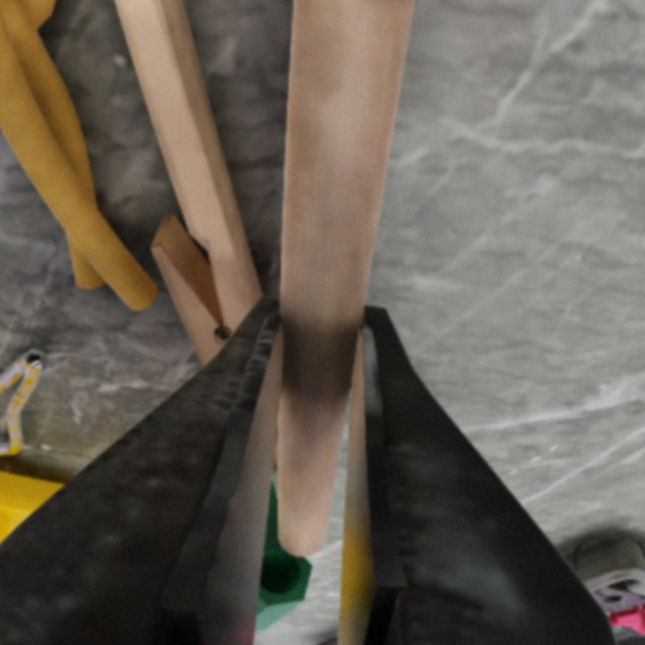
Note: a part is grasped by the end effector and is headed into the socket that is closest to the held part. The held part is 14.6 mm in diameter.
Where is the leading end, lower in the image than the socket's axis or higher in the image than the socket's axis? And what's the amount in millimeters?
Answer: Higher, 7.6 mm
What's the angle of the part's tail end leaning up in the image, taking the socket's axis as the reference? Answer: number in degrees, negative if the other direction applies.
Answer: 0
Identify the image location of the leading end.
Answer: (301, 535)
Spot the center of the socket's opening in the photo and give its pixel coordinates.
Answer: (277, 571)
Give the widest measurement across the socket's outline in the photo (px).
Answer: 48 px
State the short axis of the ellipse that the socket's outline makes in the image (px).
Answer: 42 px
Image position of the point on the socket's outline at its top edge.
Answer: (278, 549)
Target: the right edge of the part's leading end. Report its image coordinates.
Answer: (325, 536)
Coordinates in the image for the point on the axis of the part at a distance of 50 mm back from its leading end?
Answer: (309, 447)
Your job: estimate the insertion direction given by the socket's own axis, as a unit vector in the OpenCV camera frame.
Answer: [-0.41, 0.58, 0.70]
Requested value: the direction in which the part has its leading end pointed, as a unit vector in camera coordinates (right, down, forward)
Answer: [-0.10, 0.64, 0.77]
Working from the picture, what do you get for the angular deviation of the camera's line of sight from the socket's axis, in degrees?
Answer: 26°
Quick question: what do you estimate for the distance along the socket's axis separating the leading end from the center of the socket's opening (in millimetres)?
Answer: 14.1 mm
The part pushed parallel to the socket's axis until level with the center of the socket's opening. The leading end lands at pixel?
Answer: (286, 551)
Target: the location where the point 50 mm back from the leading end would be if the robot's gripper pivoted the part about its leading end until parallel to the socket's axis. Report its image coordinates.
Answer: (374, 456)
